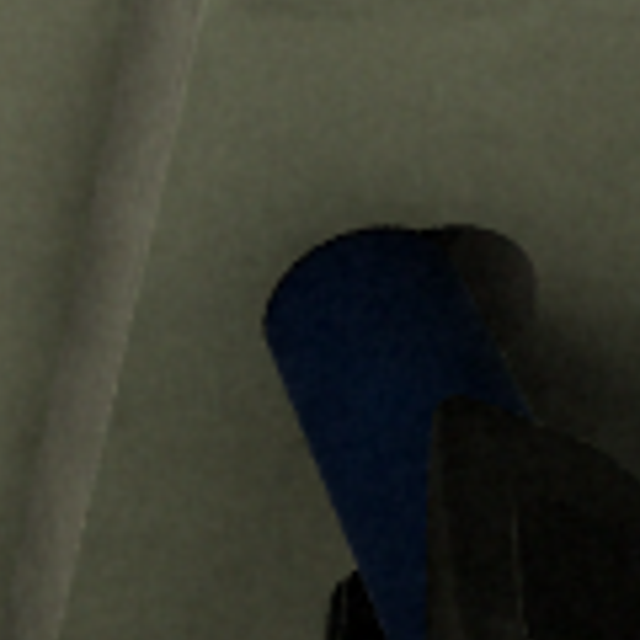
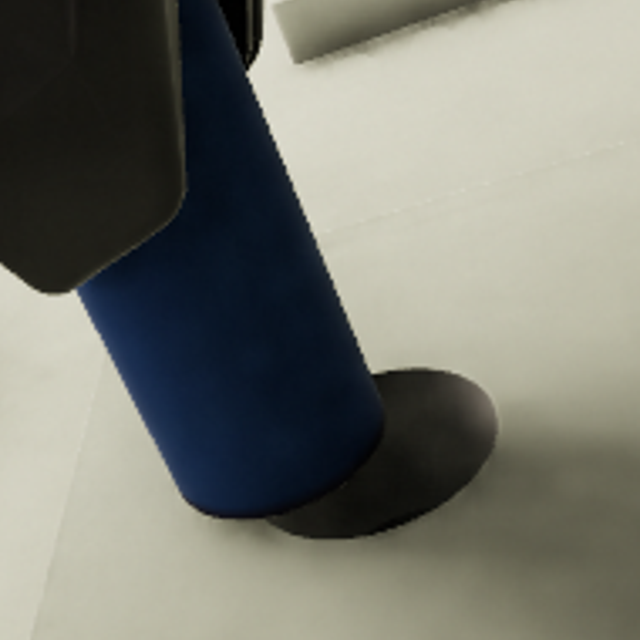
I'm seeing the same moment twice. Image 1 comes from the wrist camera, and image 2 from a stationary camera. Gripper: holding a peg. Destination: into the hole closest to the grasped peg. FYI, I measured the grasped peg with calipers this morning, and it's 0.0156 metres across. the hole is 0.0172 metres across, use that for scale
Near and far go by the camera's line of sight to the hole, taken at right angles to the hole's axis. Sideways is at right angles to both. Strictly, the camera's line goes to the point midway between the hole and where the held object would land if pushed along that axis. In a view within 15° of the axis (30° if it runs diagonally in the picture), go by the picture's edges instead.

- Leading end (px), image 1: (360, 302)
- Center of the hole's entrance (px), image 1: (430, 314)
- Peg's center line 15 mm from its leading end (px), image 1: (421, 436)
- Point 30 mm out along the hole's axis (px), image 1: (561, 598)
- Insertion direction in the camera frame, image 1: [-0.24, -0.66, 0.71]
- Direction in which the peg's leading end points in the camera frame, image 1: [-0.25, -0.65, 0.72]
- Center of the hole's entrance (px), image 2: (369, 449)
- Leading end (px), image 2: (280, 449)
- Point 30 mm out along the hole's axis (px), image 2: (205, 79)
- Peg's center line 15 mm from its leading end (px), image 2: (203, 283)
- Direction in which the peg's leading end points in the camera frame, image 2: [0.44, 0.75, 0.49]
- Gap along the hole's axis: 0 mm
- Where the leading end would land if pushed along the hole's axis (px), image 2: (282, 454)
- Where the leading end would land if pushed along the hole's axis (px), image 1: (358, 298)
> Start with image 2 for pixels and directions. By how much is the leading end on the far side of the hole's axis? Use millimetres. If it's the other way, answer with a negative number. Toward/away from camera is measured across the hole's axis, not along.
4
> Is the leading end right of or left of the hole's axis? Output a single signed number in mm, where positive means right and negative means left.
-6
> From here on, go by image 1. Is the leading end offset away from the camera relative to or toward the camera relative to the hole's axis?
Toward
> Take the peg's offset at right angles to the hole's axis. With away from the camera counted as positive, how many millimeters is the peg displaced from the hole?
-5 mm
